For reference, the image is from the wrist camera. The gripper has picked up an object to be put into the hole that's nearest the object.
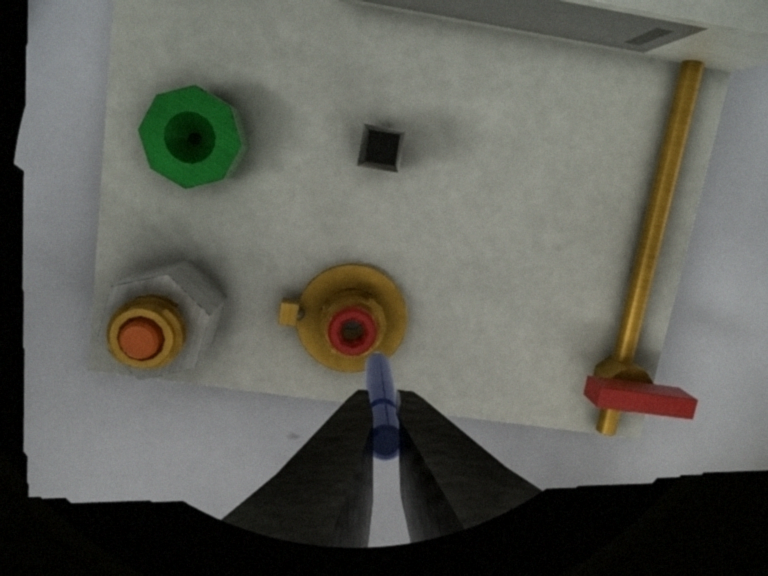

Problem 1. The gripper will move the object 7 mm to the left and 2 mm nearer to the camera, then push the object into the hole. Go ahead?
Not yet. Swing the object's rear end 5° further from the camera, pivoting on its leading end. Then make that move, and slide it straight in.

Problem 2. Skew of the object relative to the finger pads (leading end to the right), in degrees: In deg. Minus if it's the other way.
0
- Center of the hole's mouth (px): (352,333)
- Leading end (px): (376,356)
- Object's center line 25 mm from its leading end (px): (378,377)
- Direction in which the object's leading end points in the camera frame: [-0.04, -0.12, 0.99]
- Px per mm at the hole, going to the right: 2.7
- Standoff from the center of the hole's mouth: 26 mm
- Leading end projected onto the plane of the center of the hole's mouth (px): (373,335)
